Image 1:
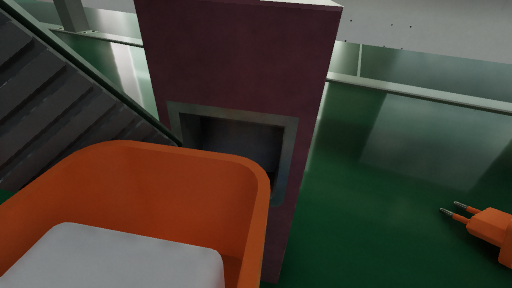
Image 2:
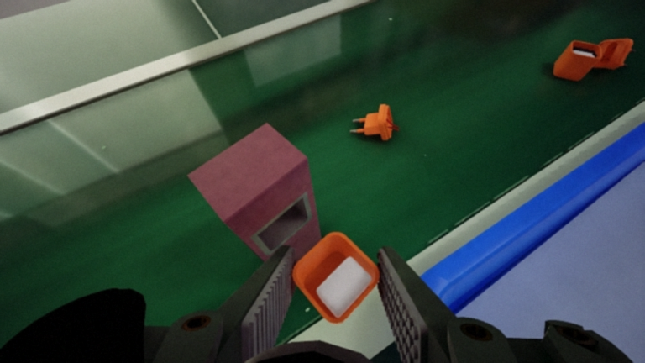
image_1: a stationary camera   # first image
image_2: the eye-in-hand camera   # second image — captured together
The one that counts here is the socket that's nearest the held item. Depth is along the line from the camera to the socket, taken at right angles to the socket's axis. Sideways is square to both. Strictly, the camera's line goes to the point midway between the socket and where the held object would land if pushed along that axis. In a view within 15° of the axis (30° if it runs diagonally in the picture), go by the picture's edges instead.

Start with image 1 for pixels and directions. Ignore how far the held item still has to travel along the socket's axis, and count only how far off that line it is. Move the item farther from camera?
Yes
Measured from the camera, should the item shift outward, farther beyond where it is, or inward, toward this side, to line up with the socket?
Outward
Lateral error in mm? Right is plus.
-4.4 mm
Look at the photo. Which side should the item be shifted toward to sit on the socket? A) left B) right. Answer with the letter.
B
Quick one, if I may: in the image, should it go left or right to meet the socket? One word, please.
right
